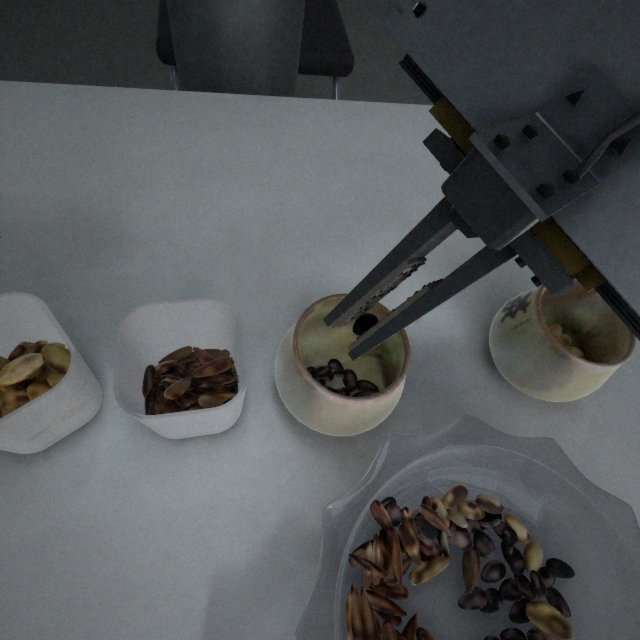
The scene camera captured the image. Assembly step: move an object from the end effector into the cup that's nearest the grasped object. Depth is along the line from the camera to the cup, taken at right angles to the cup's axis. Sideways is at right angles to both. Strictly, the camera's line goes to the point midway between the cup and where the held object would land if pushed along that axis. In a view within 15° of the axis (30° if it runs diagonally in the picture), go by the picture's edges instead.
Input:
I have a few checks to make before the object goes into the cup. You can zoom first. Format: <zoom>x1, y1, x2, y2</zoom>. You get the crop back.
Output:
<zoom>250, 240, 440, 430</zoom>
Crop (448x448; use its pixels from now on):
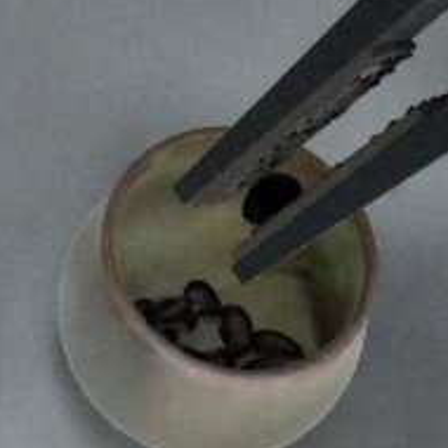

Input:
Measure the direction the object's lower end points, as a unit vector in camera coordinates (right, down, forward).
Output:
[-0.16, 0.38, 0.91]

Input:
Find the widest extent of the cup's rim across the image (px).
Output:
263

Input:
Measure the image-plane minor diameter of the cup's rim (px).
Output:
229

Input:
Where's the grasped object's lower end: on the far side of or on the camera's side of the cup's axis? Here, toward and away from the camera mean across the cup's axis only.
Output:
camera's side

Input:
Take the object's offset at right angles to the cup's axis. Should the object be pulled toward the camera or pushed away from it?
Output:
pushed

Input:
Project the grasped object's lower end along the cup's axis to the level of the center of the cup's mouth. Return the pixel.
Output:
[242, 254]

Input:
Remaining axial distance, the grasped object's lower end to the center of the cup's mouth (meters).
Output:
0.0257 m

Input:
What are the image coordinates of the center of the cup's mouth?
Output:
[243, 244]

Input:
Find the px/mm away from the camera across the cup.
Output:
3.8

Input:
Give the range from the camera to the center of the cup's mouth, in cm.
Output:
22.6 cm

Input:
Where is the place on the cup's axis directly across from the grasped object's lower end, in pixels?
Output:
[270, 192]

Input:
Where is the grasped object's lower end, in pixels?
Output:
[270, 202]

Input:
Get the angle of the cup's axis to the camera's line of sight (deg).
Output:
29

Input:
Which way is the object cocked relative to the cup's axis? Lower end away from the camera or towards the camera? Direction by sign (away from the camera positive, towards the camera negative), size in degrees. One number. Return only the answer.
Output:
5

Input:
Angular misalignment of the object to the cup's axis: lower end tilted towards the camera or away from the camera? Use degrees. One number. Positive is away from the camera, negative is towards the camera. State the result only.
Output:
5

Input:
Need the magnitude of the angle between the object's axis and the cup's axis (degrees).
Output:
6
